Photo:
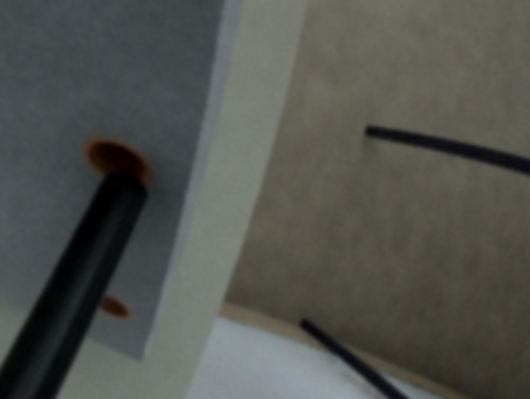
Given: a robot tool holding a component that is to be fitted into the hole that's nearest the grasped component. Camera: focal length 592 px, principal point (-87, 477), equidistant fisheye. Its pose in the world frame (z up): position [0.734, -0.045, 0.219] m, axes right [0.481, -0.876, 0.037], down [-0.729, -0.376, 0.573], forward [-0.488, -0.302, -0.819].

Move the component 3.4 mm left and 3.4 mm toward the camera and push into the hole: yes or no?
Yes. It's already straight, so go ahead.
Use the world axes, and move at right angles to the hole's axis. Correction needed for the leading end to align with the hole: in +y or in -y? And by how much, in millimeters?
4.4 mm +y
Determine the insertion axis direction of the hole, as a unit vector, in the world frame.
[0.89, -0.05, -0.46]
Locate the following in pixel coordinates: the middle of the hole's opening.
(117, 162)
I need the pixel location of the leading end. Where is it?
(127, 183)
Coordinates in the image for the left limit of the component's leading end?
(105, 172)
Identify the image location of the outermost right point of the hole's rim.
(145, 177)
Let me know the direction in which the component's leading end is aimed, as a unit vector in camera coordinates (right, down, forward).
[0.47, -0.88, -0.05]
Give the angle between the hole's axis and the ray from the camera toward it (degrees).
56
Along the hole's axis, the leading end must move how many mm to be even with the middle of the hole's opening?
1.0 mm
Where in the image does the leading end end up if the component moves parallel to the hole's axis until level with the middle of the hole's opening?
(129, 179)
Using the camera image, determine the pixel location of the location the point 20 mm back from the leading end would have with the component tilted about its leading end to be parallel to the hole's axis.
(88, 266)
